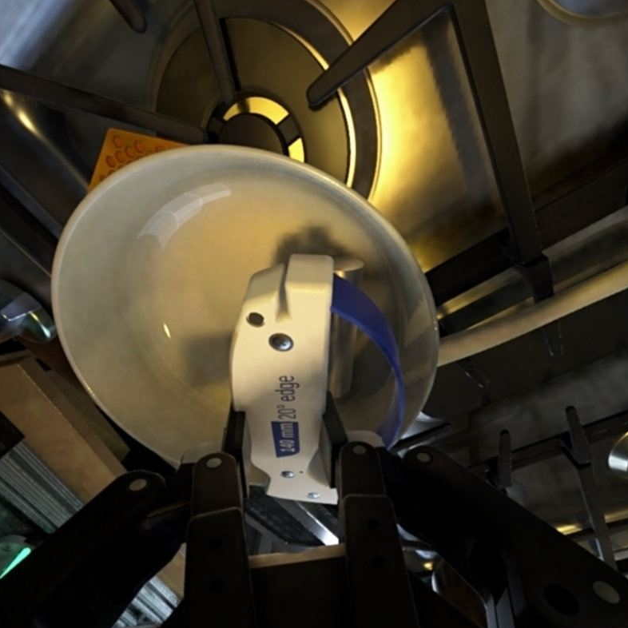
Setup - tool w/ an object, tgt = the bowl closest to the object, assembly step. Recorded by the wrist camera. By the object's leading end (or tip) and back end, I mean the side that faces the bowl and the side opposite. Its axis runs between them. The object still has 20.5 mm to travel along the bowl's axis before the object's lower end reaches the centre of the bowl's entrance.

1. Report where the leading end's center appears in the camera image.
[319, 406]
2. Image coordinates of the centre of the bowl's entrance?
[252, 371]
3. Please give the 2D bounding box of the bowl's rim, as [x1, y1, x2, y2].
[57, 154, 431, 483]
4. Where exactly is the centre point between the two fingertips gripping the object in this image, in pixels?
[283, 412]
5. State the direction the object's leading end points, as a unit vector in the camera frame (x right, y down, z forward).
[0.03, -0.78, 0.63]
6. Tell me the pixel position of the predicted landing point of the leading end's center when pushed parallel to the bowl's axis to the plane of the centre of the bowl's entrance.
[321, 380]
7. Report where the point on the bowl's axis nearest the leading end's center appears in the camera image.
[243, 396]
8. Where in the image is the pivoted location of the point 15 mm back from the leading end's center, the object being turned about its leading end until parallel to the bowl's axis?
[318, 429]
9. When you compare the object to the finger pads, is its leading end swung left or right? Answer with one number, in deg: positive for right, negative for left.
10
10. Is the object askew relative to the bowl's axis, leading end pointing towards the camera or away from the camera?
Towards
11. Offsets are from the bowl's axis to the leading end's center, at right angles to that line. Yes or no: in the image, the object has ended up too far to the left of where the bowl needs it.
No
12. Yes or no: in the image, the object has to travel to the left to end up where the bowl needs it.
Yes
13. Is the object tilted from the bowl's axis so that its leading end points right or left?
Left
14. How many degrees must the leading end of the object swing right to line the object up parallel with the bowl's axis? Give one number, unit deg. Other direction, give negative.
3
